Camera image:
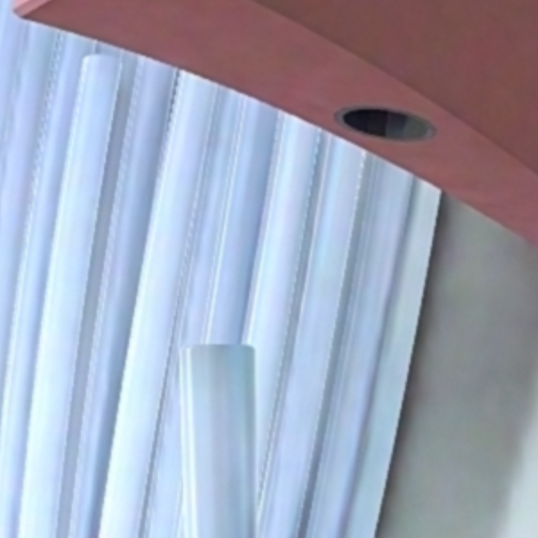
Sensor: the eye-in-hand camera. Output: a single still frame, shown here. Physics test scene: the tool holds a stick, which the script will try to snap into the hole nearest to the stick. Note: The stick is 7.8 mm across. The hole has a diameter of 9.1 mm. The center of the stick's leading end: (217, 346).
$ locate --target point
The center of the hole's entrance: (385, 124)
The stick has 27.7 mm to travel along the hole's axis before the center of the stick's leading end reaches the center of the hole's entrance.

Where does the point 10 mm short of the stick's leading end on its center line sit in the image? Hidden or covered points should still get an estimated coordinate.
(219, 440)

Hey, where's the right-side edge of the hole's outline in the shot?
(428, 132)

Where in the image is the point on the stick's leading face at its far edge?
(220, 347)

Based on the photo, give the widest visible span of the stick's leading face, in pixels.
75

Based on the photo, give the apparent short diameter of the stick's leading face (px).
4

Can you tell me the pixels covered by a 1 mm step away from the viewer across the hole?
3.1

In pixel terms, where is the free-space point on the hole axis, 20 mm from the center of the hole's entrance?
(362, 296)

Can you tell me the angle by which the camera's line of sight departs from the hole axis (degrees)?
70

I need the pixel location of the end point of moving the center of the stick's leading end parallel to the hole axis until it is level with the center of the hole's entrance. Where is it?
(251, 98)

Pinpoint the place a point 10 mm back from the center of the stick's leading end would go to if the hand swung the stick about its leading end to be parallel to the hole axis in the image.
(205, 439)

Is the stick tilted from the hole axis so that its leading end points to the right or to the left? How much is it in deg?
8 deg left

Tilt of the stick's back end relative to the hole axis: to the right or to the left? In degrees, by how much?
8 deg right

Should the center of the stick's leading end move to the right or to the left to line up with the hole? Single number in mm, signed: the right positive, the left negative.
13.9

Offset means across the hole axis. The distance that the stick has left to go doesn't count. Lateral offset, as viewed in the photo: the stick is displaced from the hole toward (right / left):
Left

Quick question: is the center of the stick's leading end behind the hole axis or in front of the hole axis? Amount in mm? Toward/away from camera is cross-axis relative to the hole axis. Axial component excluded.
2.0 mm in front

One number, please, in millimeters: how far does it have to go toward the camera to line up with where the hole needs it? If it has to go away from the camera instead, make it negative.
-2.0 mm
